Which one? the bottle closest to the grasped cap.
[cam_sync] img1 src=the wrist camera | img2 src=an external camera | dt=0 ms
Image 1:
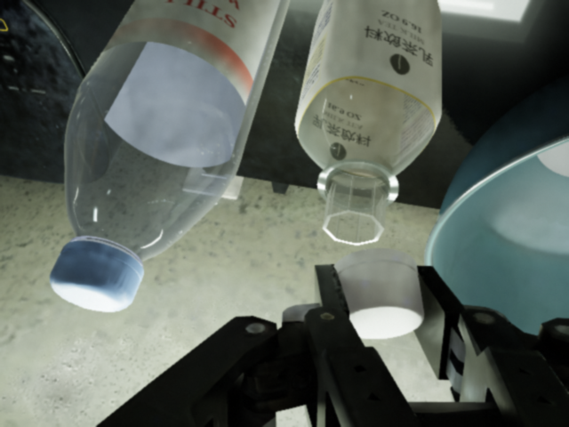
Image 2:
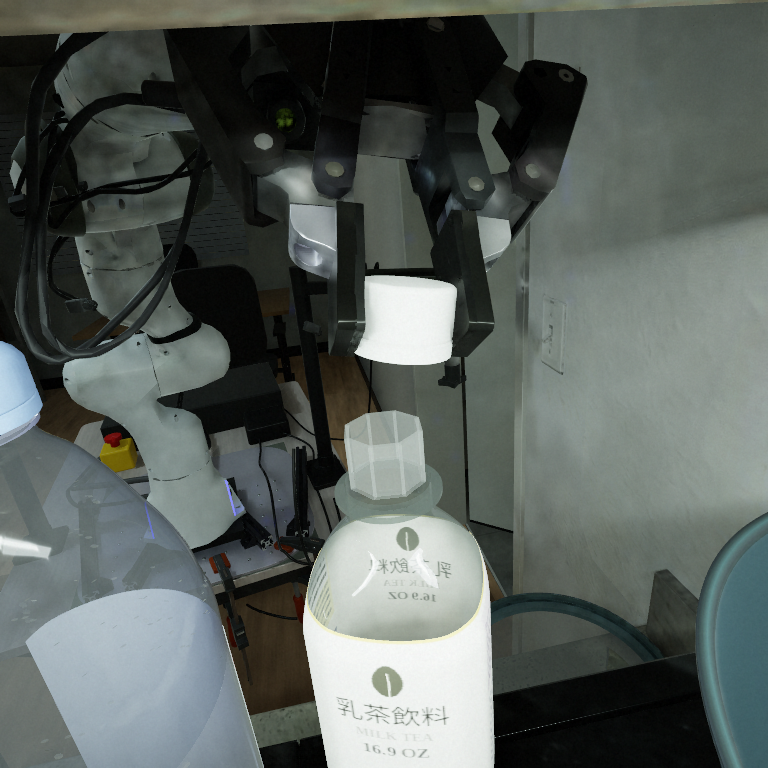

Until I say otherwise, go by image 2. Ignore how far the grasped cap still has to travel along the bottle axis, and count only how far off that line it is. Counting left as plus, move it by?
7.2 mm

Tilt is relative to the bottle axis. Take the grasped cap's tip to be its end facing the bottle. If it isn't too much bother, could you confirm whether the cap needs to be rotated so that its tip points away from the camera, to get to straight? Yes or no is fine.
Yes

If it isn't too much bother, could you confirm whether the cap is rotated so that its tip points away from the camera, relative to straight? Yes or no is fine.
No

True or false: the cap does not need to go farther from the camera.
True

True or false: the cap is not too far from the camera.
False

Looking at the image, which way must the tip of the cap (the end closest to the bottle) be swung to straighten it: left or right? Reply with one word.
right
